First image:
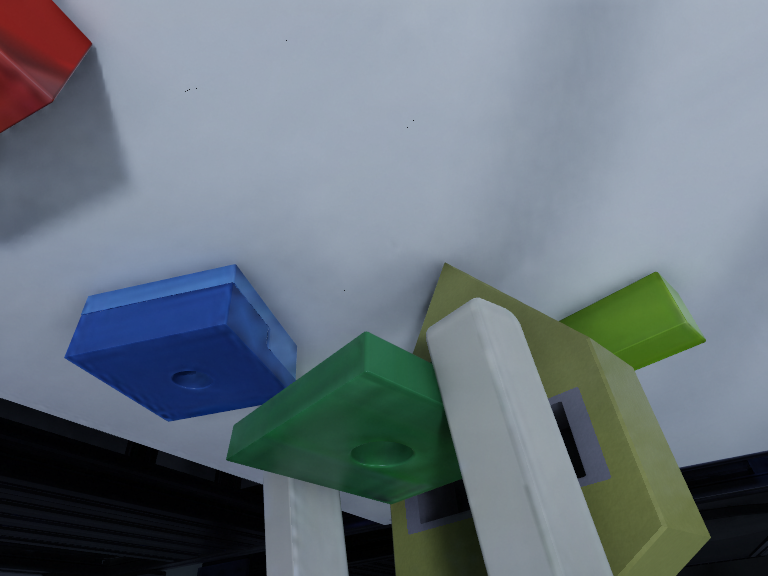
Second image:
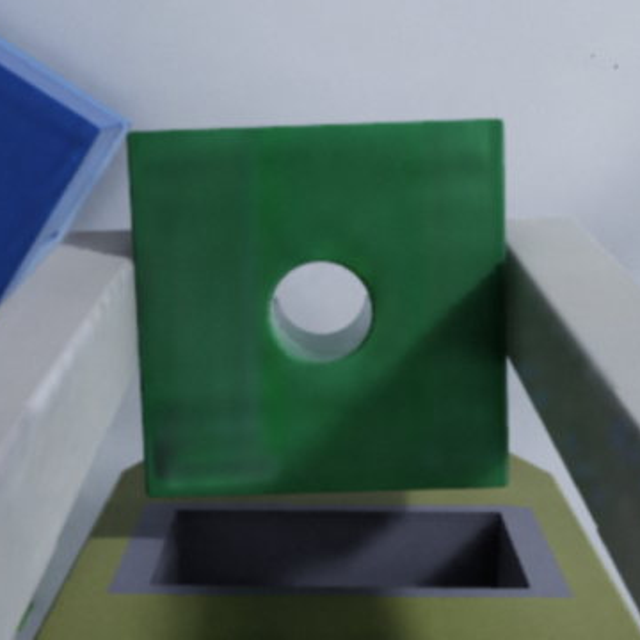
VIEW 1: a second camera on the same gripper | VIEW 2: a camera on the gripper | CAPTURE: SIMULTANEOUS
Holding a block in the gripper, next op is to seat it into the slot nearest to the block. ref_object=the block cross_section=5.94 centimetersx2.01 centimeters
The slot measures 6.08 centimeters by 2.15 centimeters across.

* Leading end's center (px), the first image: (454, 447)
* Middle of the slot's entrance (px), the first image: (486, 466)
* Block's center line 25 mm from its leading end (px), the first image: (394, 424)
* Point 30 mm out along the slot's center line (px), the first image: (422, 449)
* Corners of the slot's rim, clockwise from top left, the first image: (413, 459), (561, 400), (586, 476), (420, 524)
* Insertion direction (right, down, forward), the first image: [0.72, 0.38, 0.57]
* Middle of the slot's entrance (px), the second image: (338, 545)
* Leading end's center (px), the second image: (327, 467)
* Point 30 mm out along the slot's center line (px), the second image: (339, 382)
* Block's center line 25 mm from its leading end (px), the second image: (322, 328)
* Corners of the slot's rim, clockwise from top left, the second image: (176, 509), (500, 512), (530, 588), (149, 585)
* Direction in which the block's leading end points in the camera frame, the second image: [0.03, 1.00, 0.08]
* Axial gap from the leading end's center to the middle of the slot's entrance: 1.22 cm
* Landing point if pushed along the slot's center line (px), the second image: (326, 530)
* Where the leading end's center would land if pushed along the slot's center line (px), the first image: (478, 454)
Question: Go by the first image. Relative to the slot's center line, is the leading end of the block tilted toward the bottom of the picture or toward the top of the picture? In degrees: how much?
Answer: 3° down
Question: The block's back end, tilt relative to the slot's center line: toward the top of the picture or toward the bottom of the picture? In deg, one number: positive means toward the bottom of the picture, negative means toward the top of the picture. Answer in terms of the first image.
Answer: -3
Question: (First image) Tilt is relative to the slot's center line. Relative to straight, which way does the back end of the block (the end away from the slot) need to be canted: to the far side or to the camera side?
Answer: Camera side
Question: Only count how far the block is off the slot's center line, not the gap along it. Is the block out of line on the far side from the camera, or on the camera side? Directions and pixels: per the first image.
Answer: On the far side from the camera, 3.9 mm.
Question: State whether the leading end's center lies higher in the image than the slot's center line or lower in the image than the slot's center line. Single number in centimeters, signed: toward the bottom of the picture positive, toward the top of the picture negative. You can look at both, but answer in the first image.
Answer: -0.29
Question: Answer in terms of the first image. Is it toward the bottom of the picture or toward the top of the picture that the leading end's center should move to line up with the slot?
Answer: Down
